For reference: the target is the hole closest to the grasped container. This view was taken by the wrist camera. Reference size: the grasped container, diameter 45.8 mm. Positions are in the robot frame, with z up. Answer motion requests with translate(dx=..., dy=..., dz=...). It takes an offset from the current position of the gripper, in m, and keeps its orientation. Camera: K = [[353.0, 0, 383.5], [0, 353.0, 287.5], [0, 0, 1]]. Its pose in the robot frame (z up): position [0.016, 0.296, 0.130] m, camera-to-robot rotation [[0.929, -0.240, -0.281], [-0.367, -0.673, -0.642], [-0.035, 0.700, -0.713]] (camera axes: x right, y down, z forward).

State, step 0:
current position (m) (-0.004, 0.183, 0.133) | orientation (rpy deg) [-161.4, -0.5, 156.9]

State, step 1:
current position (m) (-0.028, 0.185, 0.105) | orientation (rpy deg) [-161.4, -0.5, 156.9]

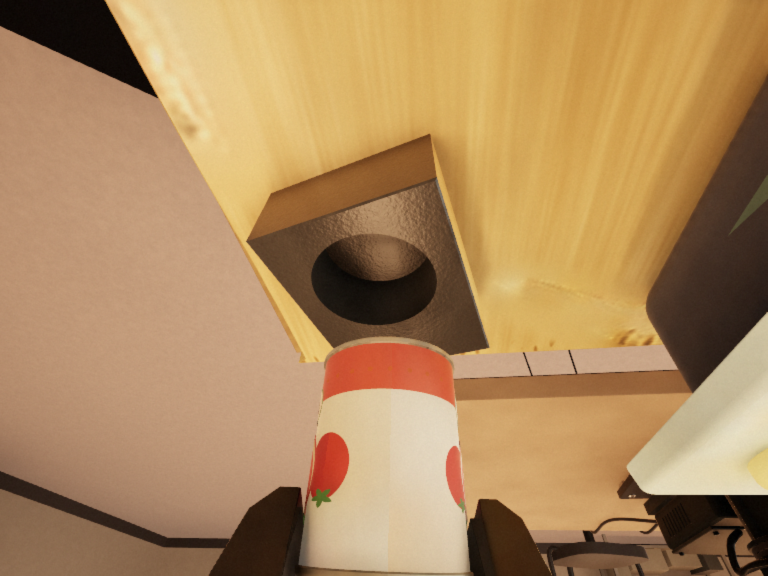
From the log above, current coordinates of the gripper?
(-0.028, 0.185, 0.105)

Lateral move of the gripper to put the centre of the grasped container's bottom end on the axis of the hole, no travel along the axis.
translate(dx=-0.001, dy=0.016, dz=0.000)

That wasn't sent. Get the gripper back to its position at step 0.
translate(dx=0.024, dy=-0.002, dz=0.028)
